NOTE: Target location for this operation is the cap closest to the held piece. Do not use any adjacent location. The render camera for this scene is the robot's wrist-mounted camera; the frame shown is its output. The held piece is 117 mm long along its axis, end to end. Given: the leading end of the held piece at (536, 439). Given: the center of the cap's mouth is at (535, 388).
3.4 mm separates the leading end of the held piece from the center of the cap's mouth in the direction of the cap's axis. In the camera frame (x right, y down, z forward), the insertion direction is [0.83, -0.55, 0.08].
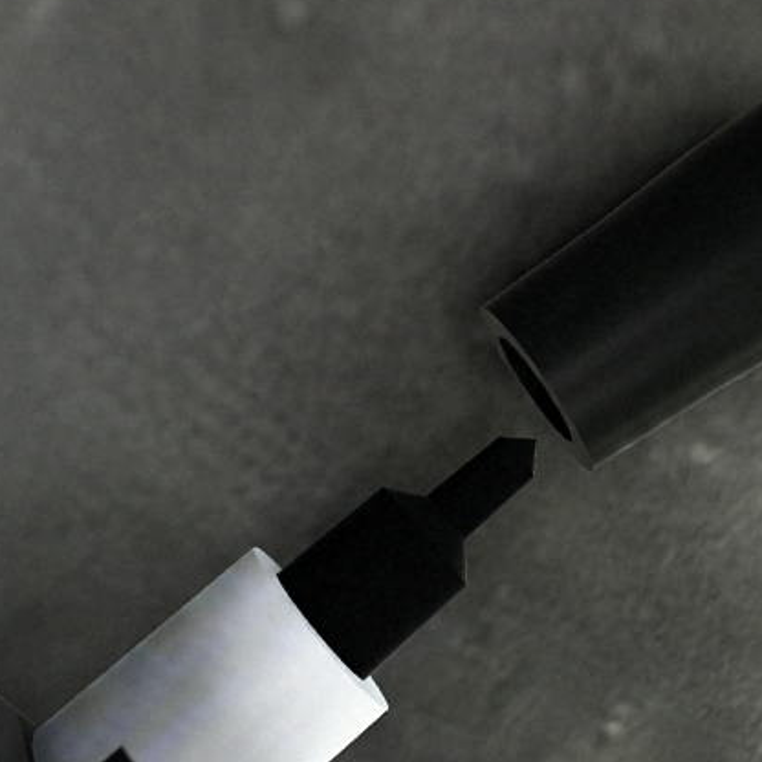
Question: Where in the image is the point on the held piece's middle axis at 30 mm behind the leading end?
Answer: (224, 710)
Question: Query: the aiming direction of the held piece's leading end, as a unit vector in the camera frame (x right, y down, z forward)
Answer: [0.76, -0.64, 0.12]
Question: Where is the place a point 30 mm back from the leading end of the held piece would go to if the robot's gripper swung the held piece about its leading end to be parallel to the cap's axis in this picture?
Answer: (198, 670)
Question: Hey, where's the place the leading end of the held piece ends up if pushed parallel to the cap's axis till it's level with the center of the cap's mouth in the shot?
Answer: (573, 414)
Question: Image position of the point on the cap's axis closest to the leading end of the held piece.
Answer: (501, 411)
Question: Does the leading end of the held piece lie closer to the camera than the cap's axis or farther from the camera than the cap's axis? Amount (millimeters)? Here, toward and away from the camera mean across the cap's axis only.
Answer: closer, 10.0 mm
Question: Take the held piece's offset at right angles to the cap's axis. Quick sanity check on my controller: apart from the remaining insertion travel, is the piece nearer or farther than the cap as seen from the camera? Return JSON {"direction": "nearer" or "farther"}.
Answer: {"direction": "nearer"}
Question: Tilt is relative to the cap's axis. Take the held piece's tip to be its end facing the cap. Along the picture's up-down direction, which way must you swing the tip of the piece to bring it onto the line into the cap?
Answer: Downward
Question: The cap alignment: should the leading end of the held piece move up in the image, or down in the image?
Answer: up
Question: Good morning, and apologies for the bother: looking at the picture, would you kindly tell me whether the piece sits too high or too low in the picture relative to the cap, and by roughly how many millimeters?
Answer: Too low, by 3.4 mm
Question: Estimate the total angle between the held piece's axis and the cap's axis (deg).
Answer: 6.7 degrees
